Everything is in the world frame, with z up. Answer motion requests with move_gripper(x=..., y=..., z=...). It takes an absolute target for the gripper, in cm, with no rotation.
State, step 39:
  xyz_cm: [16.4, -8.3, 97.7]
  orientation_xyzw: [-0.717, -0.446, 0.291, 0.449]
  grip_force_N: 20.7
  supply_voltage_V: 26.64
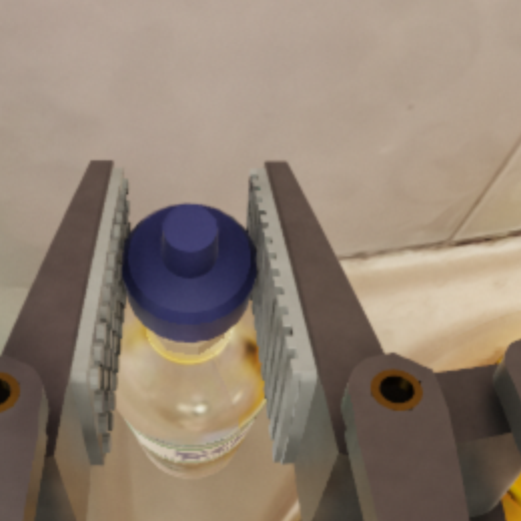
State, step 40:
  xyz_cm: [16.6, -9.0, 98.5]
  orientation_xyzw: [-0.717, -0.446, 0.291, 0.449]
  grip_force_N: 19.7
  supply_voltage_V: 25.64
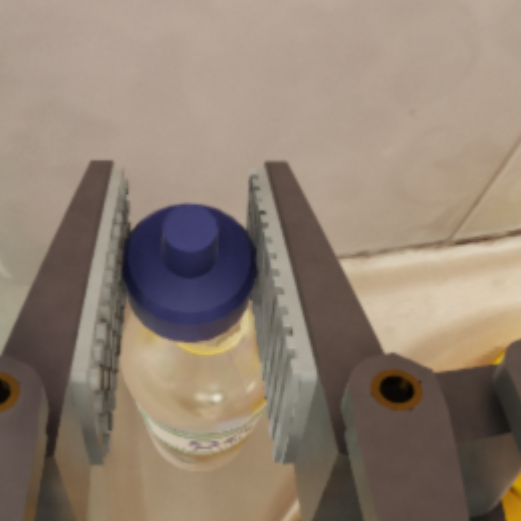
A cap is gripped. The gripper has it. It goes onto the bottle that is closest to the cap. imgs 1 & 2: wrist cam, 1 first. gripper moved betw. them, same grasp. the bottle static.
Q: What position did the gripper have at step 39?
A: [16.4, -8.3, 97.7]
